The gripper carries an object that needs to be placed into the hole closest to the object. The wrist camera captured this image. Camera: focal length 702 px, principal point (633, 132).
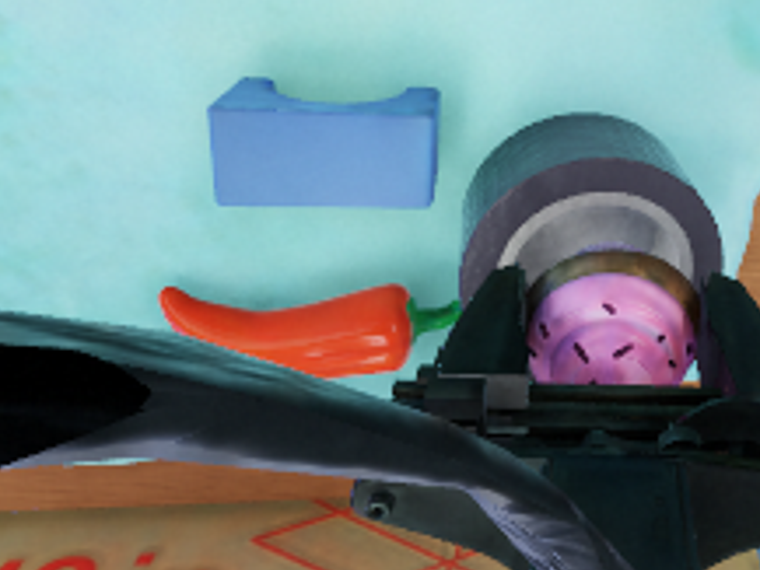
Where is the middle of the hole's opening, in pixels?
(596, 281)
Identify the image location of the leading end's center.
(609, 282)
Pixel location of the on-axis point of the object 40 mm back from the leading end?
(611, 372)
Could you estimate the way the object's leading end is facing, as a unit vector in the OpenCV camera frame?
[-0.04, -0.37, 0.93]
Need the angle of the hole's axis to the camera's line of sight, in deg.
34°
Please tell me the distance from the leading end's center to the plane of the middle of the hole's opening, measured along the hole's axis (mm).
2.6 mm
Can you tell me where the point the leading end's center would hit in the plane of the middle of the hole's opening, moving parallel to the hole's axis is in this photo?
(608, 278)
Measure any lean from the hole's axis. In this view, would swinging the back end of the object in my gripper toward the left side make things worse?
Yes
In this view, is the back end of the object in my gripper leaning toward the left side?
Yes
